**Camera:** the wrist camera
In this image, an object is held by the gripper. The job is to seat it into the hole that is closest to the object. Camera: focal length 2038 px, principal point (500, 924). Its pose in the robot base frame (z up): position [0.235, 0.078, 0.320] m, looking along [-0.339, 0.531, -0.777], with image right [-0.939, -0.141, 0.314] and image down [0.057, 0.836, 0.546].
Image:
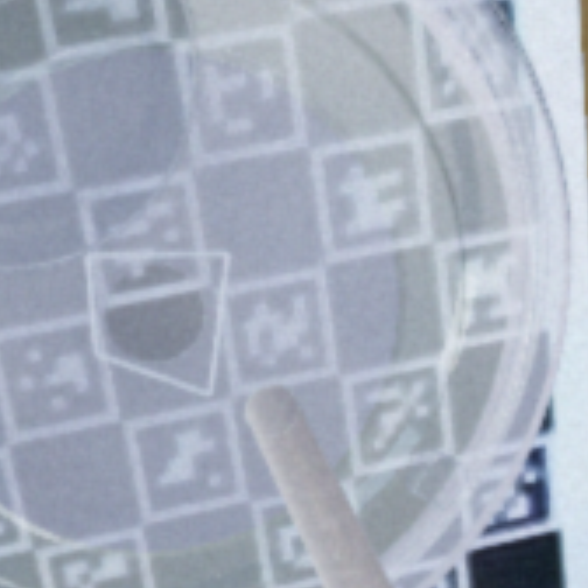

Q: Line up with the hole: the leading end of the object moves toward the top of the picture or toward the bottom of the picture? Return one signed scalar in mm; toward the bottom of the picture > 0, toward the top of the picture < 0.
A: -6.5
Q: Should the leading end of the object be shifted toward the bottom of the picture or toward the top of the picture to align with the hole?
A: up
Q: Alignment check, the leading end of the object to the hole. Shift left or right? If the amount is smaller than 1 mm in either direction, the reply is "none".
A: left
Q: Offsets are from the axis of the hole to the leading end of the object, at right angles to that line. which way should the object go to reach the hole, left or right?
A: left
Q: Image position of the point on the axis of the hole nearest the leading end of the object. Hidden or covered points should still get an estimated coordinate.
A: (196, 360)
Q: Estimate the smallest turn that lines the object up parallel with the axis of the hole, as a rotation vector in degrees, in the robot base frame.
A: [1, -3, 0]
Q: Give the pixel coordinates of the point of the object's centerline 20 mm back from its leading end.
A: (307, 482)
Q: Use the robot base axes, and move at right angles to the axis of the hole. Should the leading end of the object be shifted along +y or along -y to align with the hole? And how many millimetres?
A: 5.2 mm -y
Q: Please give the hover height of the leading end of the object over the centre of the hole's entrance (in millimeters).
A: 14.6
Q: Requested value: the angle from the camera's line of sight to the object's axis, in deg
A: 23
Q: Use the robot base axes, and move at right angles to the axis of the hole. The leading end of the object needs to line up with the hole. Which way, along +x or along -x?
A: +x
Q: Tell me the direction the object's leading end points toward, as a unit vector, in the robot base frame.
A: [-0.05, -0.02, -1.00]
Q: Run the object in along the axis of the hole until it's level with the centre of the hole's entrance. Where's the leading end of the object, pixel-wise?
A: (243, 365)
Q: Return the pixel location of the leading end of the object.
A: (272, 410)
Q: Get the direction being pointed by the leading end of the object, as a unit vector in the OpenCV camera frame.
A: [-0.26, -0.56, 0.78]
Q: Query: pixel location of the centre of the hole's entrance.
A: (170, 317)
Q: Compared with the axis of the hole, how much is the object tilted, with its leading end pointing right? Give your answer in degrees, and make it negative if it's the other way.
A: 3
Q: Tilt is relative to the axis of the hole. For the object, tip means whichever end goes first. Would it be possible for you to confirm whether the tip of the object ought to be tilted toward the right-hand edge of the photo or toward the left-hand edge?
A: It ought to be tilted toward the left-hand edge.
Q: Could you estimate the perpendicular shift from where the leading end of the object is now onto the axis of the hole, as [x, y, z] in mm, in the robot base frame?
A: [8.8, -5.2, 0.0]
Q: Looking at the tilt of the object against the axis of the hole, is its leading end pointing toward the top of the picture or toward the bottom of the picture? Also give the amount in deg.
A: 1° up
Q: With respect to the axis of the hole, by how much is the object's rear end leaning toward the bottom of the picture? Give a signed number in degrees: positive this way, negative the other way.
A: 1
